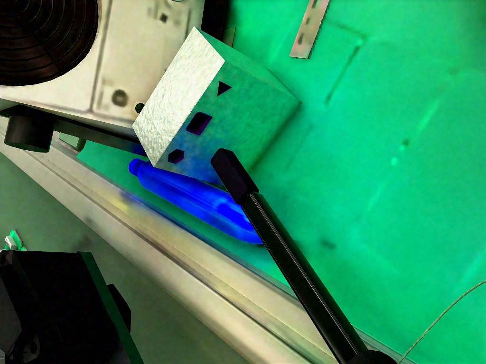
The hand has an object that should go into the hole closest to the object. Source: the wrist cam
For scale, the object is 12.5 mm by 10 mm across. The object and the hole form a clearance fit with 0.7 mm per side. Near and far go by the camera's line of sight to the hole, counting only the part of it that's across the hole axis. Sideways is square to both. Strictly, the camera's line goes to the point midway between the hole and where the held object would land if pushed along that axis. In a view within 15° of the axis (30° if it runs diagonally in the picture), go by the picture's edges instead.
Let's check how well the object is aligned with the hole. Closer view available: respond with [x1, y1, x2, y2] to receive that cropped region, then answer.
[150, 70, 290, 210]
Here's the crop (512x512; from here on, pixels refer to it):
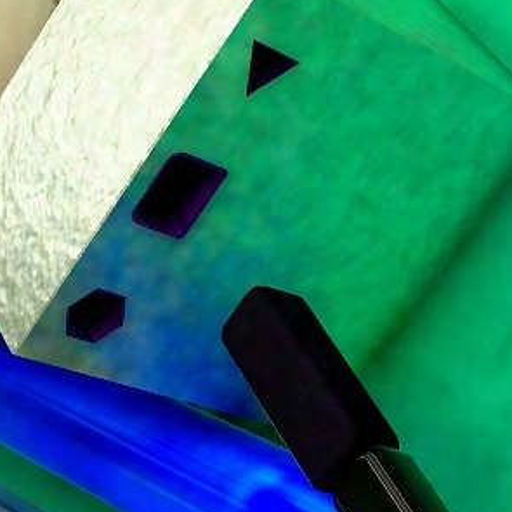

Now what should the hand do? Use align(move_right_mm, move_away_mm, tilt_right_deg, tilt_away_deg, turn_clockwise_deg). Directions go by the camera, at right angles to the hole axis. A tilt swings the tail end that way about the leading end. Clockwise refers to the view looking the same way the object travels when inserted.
align(0.4, -2.2, 1, -2, 2)

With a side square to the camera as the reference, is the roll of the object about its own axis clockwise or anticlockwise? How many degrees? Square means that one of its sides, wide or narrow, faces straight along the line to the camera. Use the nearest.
30° anticlockwise

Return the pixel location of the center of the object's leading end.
x=254, y=310

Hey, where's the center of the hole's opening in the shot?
x=178, y=195

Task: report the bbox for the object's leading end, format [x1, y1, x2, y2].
[212, 277, 296, 342]

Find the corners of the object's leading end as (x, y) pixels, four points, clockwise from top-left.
x=251, y=277, x=296, y=290, x=257, y=342, x=212, y=331

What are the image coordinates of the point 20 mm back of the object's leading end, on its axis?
x=308, y=393

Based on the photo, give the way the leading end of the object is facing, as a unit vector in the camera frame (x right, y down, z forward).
[-0.44, -0.67, 0.59]

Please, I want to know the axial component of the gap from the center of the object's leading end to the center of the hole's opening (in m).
0.0304

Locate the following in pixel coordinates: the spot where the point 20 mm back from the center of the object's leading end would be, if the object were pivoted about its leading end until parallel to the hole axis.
x=308, y=388

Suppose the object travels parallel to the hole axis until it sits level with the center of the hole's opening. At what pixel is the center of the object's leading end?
x=181, y=204
